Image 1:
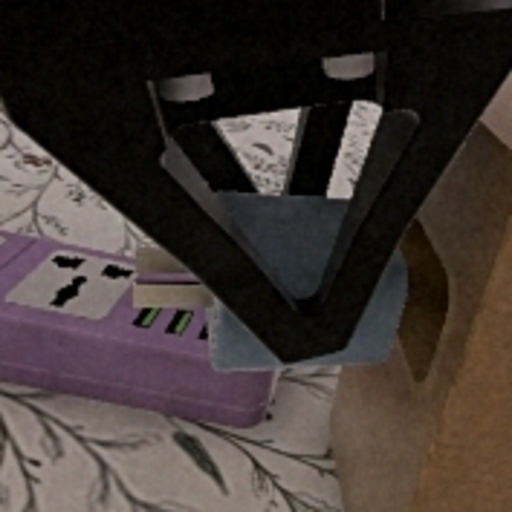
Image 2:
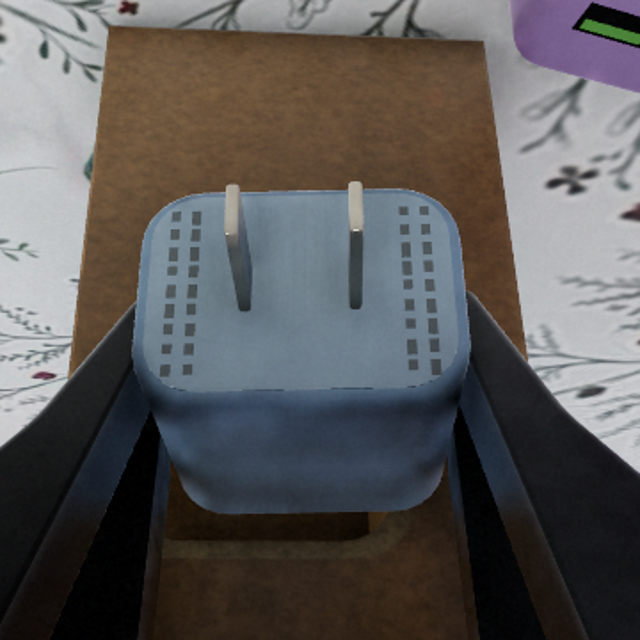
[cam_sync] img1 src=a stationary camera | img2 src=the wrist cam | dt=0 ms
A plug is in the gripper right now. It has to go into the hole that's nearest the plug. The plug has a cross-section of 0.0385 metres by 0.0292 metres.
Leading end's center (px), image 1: (376, 277)
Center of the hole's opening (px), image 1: (413, 292)
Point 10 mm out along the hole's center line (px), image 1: (373, 290)
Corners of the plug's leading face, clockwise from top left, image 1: (366, 189), (417, 272), (387, 376), (346, 281)
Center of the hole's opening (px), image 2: (263, 447)
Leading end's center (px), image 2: (311, 422)
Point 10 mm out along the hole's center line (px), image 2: (264, 421)
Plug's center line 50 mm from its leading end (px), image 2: (295, 233)
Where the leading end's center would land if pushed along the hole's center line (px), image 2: (307, 442)
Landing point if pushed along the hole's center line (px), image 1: (406, 279)
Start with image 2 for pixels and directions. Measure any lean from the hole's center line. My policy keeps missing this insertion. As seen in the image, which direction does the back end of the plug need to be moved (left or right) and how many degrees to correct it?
Right, 6 degrees
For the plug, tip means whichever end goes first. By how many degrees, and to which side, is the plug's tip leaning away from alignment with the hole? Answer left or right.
6 degrees, right
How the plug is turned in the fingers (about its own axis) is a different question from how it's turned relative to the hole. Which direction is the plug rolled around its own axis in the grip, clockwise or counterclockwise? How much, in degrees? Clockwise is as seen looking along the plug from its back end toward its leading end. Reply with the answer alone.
0°
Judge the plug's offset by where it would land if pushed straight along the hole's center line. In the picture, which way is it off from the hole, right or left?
right
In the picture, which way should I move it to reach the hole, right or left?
left
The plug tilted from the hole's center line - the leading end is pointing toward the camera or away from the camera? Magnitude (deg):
Away, 1°
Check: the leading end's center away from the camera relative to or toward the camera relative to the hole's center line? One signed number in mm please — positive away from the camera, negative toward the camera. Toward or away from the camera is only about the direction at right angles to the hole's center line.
+1.7
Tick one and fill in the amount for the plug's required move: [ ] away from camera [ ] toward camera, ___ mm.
Toward camera, 1.7 mm
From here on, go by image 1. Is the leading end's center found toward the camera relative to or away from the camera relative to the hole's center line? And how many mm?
Away, 6.3 mm
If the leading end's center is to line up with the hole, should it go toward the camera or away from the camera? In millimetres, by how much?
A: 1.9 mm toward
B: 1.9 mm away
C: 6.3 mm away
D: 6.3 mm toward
D
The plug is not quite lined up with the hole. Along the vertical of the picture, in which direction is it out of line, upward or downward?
Upward
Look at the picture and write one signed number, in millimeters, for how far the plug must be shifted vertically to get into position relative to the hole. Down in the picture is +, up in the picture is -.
+3.1 mm
